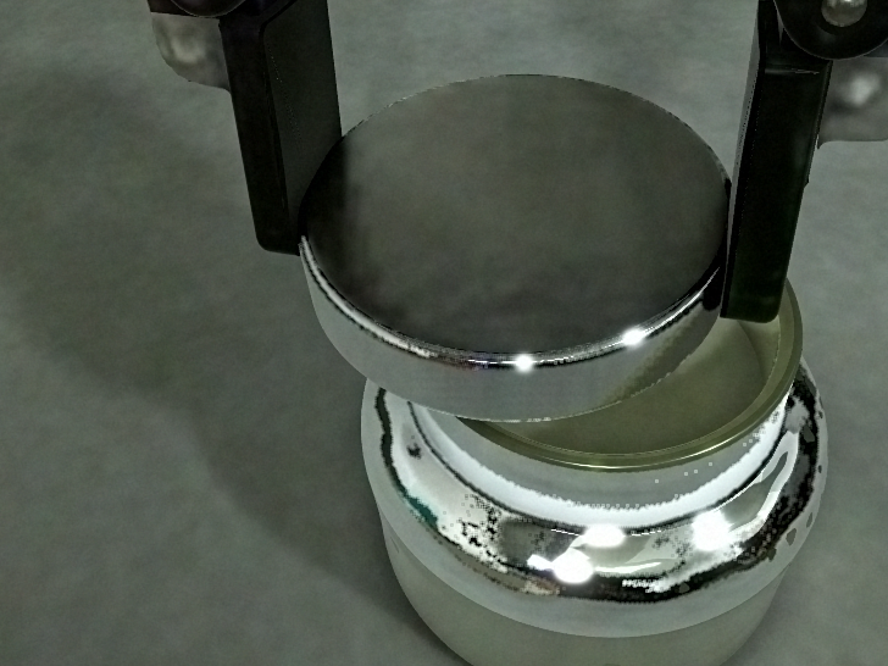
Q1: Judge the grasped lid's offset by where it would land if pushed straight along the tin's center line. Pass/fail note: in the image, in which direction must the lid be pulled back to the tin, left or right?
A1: Right
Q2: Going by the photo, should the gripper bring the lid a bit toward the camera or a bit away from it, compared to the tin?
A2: A bit toward the camera, 3 mm.
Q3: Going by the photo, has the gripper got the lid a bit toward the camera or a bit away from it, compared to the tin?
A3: A bit away from the camera, 3 mm.
